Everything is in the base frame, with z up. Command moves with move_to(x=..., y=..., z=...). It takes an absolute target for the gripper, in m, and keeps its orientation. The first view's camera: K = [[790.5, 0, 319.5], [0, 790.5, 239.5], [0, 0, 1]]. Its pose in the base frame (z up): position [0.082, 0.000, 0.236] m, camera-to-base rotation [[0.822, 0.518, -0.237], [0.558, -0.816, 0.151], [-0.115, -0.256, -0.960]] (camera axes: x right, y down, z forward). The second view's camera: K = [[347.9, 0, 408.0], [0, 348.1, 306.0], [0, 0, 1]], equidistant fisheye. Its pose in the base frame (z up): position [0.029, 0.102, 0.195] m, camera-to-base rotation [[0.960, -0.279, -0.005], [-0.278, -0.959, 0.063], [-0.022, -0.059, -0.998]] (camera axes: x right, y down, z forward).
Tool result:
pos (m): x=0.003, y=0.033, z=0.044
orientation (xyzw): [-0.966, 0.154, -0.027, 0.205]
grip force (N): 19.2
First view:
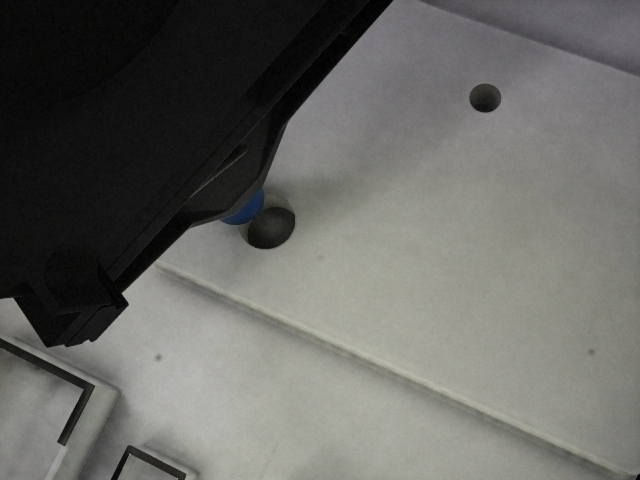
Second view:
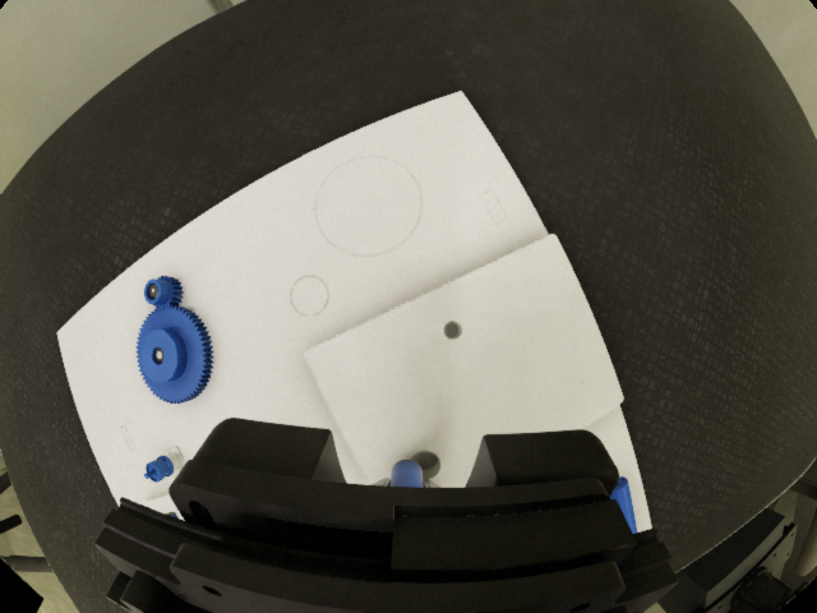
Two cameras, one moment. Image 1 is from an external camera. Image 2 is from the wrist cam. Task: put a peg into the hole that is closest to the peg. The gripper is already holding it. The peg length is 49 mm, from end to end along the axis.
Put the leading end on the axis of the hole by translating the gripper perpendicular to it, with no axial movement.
move_to(x=0.013, y=0.033, z=0.044)
